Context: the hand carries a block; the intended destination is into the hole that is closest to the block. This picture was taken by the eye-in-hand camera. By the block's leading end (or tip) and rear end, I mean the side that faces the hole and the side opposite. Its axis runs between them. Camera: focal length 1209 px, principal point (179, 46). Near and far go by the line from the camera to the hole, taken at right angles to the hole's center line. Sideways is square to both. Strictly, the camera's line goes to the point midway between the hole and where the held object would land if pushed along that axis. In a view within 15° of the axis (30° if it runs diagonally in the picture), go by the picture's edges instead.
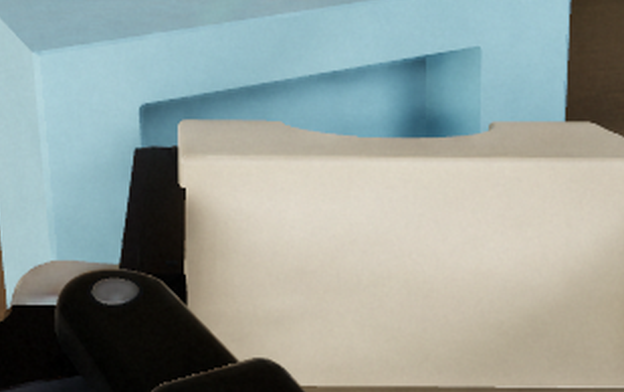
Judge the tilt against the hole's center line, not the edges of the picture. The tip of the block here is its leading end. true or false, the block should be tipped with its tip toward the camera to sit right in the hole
true

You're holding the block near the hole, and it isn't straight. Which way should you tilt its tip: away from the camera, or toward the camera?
toward

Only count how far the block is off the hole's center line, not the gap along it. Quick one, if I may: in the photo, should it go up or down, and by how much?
Up, 1 mm

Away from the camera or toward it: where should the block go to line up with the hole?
Away from it

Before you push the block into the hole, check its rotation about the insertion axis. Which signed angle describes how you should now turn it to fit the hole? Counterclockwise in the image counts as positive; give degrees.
+5.4°
